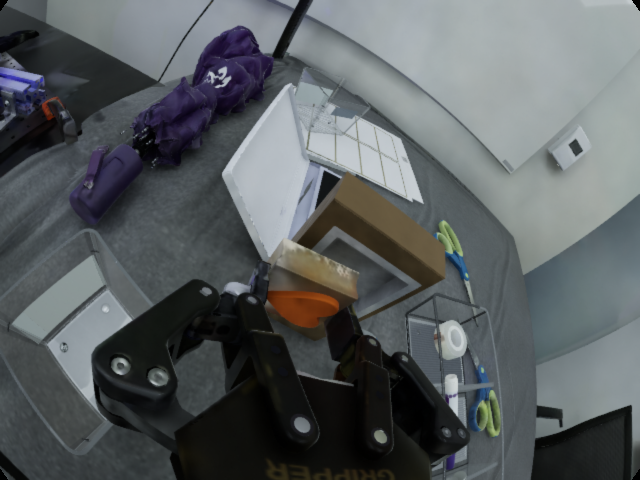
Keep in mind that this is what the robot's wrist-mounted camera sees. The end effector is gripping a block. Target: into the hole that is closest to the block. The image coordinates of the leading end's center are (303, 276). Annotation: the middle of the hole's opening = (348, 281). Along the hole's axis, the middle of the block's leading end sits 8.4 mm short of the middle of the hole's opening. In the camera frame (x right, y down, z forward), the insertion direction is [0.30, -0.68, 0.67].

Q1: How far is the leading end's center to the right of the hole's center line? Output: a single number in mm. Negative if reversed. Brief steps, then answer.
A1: Leading end at (303, 276), hole at (348, 281)
Gap along the axis ≈ 8.4 mm
Pushed straight in, it lands at (307, 266)
Its miss has a component of 43.6 px left
Scale that way ≈ 1.61 px/mm
Offset = 43.6 / 1.61 = 27.1 mm
So: -27.1
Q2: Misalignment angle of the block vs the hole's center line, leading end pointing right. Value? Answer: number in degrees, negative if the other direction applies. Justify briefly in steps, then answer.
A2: Leading end at (303, 276)
20 mm back along its center line: (297, 305)
If it were straight, that would be at (291, 303)
The difference has a component of 6.2 px right
At about 1.77 px/mm, that's 6.2 / 1.77 = 3.5 mm
Its back end leans asin(3.5 / 20) = 10° that way, so its leading end points left
So: -10
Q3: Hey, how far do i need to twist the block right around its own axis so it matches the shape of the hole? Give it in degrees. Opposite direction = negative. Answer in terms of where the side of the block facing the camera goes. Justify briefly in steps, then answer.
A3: Across its leading end, its midline runs from (267, 260) to (336, 290)
Matched to the hole, that would run from (267, 260) to (336, 291)
So it's rolled about 0°
So: 0
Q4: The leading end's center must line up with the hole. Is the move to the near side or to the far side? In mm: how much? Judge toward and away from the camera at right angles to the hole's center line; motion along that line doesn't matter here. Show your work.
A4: Leading end at (303, 276), hole at (348, 281)
Gap along the axis ≈ 8.4 mm
Pushed straight in, it lands at (307, 266)
Its miss has a component of 0.1 px to the near side
Scale that way ≈ 0.94 px/mm
Offset = 0.1 / 0.94 = 0.1 mm
So: 0.1 mm to the far side
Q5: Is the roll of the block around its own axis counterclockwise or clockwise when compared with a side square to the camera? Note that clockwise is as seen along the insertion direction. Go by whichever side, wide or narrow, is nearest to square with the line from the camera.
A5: clockwise
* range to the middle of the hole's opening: 16.9 cm
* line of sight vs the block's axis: 55 degrees
